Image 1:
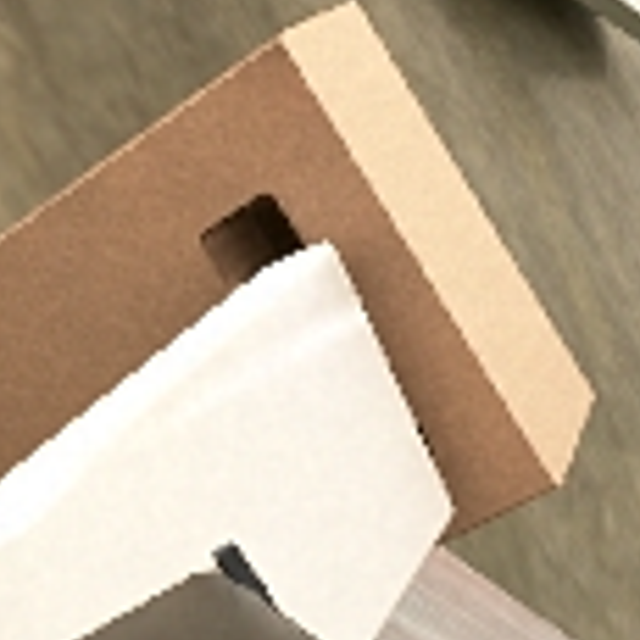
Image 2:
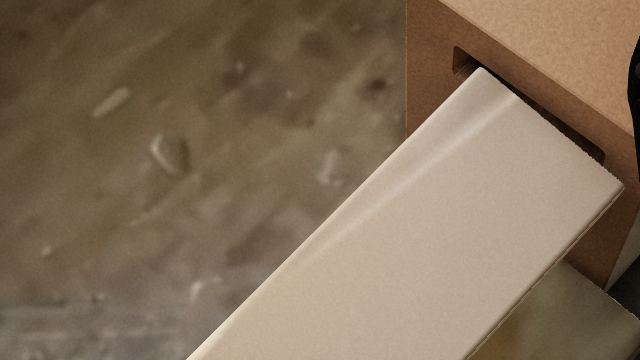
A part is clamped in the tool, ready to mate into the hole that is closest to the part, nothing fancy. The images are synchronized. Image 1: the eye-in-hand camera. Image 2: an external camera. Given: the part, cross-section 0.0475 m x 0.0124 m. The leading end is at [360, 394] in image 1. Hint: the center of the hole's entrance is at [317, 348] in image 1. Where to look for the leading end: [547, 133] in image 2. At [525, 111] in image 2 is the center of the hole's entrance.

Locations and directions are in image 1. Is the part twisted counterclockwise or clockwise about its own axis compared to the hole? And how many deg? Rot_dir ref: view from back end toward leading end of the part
clockwise, 8°
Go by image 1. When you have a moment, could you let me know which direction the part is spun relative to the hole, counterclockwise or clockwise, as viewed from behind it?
Clockwise
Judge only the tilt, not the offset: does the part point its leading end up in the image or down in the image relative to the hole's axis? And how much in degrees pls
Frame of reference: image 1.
up, 2°
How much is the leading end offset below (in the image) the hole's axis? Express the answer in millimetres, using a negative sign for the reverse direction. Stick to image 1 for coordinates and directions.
5.7
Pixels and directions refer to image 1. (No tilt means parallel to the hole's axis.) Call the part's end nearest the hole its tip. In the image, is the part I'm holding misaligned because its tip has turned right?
Yes
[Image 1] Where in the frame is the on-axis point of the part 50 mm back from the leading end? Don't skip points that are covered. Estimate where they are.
[248, 522]
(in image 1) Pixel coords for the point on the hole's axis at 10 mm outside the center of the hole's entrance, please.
[300, 366]
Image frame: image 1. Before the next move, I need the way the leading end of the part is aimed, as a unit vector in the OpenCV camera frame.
[0.40, -0.43, 0.81]
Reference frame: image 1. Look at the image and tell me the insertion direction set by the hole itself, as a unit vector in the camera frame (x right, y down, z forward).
[0.35, -0.41, 0.85]
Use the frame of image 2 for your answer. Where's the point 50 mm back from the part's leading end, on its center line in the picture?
[415, 270]
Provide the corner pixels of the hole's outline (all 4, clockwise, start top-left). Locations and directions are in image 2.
[453, 43], [607, 153], [597, 180], [451, 73]
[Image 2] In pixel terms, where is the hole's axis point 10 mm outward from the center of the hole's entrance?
[500, 135]
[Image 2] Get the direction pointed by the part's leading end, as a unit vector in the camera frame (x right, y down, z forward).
[0.69, -0.68, 0.23]
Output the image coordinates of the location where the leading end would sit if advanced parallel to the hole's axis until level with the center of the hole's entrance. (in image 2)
[554, 125]
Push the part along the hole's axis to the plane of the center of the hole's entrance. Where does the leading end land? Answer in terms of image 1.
[365, 388]
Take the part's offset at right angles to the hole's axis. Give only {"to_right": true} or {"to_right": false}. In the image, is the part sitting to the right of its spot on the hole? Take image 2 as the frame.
{"to_right": true}
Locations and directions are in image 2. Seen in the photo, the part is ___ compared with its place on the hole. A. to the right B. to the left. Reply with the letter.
A
